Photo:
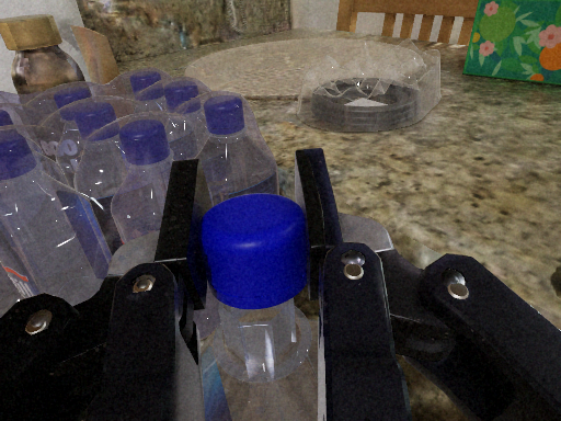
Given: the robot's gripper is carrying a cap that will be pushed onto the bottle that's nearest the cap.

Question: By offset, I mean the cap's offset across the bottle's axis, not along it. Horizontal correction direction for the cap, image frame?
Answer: left

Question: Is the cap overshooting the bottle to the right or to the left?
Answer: right

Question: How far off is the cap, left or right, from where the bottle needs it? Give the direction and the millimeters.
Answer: 1.7 mm right

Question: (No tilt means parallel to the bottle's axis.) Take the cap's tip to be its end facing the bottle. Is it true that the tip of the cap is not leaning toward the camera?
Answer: No
